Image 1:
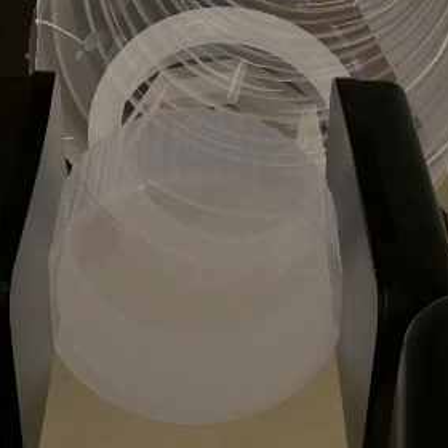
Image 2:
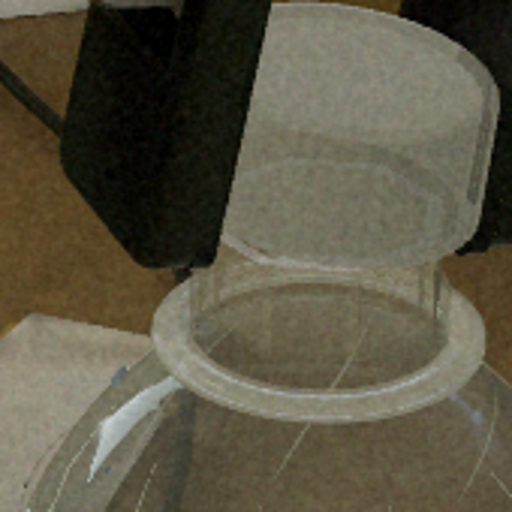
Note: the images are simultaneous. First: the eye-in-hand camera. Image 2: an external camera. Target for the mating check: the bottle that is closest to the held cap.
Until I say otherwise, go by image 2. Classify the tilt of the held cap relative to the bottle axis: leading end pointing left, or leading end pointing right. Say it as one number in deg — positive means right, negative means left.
-8
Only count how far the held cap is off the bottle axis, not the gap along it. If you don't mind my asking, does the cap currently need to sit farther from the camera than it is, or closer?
farther
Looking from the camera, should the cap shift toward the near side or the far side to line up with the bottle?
Far side
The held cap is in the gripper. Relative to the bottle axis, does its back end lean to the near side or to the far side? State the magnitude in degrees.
0°
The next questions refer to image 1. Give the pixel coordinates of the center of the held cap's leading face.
(195, 234)
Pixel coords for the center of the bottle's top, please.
(211, 195)
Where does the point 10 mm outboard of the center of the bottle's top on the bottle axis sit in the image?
(197, 240)
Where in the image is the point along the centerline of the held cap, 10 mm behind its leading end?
(193, 289)
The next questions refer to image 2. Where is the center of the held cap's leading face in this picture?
(326, 194)
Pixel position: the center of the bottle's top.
(322, 213)
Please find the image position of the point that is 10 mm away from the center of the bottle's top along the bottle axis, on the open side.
(325, 119)
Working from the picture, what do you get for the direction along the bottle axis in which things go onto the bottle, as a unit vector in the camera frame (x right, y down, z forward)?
[-0.02, 0.90, 0.43]
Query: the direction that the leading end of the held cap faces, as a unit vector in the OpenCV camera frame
[-0.15, 0.89, 0.42]
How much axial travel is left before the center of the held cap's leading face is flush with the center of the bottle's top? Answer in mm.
3.7 mm
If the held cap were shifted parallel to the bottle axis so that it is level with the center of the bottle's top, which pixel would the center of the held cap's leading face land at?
(325, 228)
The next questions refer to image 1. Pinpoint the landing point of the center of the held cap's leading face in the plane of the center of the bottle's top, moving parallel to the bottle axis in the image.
(200, 218)
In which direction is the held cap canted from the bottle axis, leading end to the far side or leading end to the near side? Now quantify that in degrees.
1° to the near side
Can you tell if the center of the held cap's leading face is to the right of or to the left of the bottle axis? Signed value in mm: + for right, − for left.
-0.4
